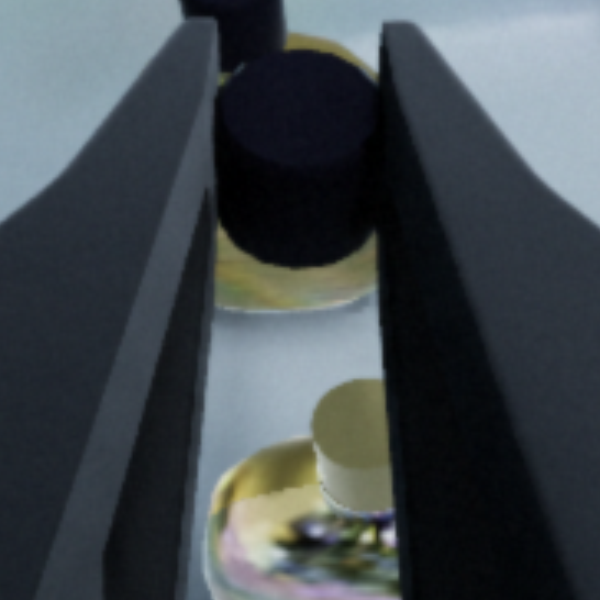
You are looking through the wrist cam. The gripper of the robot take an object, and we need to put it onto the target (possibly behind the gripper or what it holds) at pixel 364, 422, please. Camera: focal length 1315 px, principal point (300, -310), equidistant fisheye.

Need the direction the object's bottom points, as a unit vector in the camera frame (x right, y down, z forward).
[-0.01, 0.86, 0.51]
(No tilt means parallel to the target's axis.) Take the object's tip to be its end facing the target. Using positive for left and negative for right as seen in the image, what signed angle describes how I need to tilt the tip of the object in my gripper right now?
-6°
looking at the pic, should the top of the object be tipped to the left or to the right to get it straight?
left
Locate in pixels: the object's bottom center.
(299, 204)
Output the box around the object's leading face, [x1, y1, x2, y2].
[215, 141, 383, 272]
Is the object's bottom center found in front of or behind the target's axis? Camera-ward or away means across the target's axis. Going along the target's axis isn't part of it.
Behind
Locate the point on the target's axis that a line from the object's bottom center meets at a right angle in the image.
(340, 254)
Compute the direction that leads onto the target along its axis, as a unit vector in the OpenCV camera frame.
[0.10, 0.85, 0.51]
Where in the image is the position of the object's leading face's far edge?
(290, 142)
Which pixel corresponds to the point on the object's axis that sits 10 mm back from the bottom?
(300, 135)
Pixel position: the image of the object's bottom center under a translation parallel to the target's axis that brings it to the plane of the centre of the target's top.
(329, 379)
